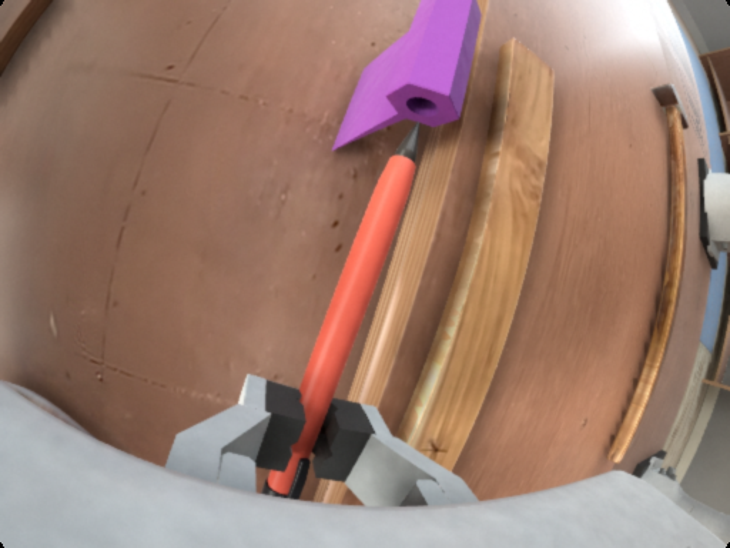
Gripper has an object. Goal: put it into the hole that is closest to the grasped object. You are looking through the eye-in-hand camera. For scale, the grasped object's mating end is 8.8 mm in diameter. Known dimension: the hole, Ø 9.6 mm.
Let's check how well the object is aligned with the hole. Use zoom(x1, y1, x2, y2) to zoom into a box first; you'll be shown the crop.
zoom(310, 40, 490, 220)
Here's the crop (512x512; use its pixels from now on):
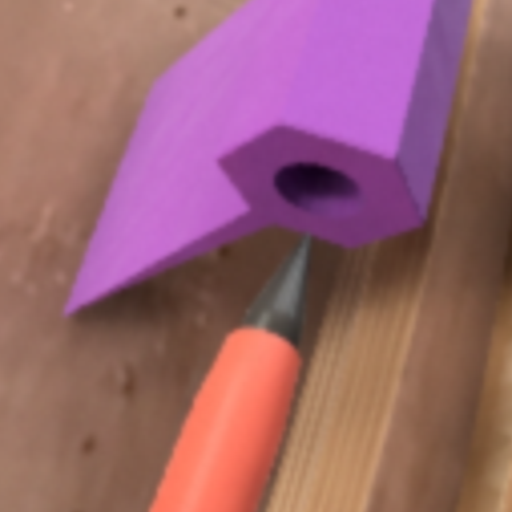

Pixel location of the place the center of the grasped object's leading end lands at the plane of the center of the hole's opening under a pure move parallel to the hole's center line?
[320, 193]

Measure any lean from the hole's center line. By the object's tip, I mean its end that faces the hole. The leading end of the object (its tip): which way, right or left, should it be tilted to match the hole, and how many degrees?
Left, 3.5°

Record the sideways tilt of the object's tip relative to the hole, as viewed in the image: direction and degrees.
Right, 3.5°

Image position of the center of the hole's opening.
[319, 191]

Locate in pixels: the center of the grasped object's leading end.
[308, 234]

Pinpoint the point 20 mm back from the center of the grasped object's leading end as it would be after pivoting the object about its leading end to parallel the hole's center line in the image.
[256, 411]

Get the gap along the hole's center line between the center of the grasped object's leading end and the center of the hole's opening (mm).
5.3 mm

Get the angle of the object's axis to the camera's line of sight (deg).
58.1 deg

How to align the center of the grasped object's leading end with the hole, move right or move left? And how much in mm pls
Left, 0.2 mm

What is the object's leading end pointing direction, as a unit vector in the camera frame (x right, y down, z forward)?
[0.35, -0.94, 0.04]
